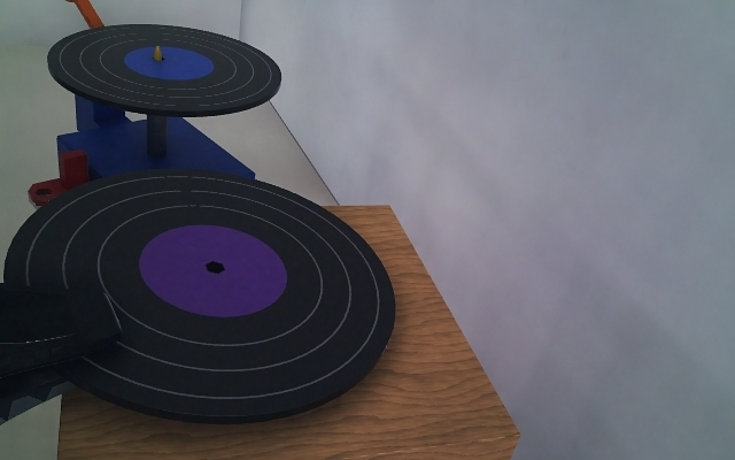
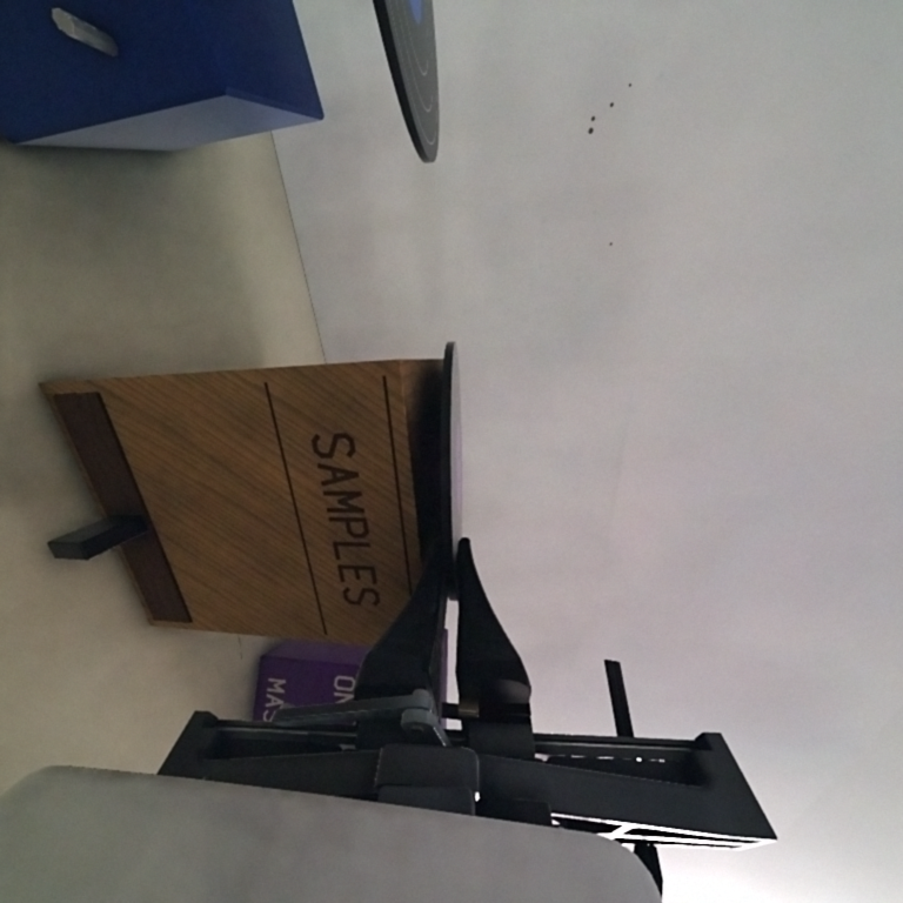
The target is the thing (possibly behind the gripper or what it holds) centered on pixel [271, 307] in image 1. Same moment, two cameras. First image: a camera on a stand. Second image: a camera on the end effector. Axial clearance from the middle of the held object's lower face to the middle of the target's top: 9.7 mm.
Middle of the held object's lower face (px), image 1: (213, 275)
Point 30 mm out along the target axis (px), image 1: (279, 247)
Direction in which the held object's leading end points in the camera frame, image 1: [-0.26, 0.81, 0.53]
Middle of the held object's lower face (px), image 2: (452, 468)
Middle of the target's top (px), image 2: (444, 470)
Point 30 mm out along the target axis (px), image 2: (486, 470)
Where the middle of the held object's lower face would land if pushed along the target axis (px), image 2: (437, 468)
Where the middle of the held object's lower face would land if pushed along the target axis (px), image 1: (212, 293)
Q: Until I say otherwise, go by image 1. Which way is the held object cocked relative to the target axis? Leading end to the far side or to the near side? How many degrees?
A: Far side, 1°
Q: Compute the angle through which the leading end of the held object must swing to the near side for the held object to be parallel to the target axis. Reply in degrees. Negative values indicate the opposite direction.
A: 1
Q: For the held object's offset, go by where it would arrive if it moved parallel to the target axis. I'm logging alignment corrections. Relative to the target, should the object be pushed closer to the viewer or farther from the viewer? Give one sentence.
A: It should be pushed closer to the viewer.
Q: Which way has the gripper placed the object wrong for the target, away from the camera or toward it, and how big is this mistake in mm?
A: Away from the camera, 5.8 mm.
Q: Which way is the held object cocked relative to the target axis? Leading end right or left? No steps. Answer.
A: Left
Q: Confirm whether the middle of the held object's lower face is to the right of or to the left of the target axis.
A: Left
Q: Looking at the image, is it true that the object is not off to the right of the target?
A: Yes
